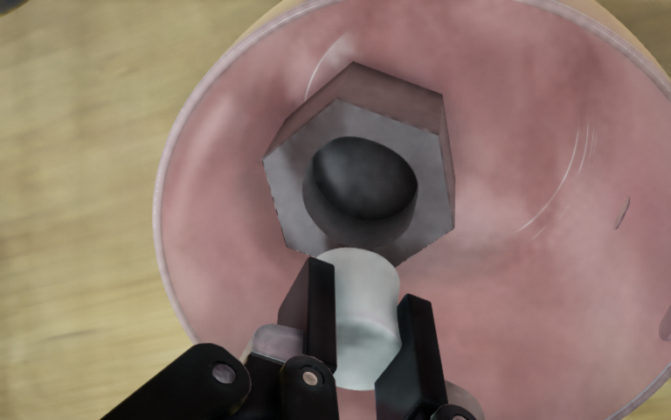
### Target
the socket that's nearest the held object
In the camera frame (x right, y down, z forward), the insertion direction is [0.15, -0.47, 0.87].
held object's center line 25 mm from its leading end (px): (347, 348)
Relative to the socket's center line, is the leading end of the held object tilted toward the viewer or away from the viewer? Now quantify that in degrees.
toward, 8°
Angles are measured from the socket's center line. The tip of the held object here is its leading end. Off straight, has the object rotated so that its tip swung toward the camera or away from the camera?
Toward the camera
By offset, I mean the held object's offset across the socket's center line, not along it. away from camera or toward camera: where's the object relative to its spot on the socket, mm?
away from camera, 20.5 mm
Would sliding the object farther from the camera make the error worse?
Yes
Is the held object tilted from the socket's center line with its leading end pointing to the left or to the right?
left
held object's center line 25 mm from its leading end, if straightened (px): (335, 335)
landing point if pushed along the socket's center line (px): (355, 255)
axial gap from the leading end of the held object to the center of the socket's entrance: 13.8 mm
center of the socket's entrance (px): (358, 194)
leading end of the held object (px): (349, 281)
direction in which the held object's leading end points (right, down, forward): [0.03, -0.62, 0.78]
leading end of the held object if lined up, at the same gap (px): (351, 217)
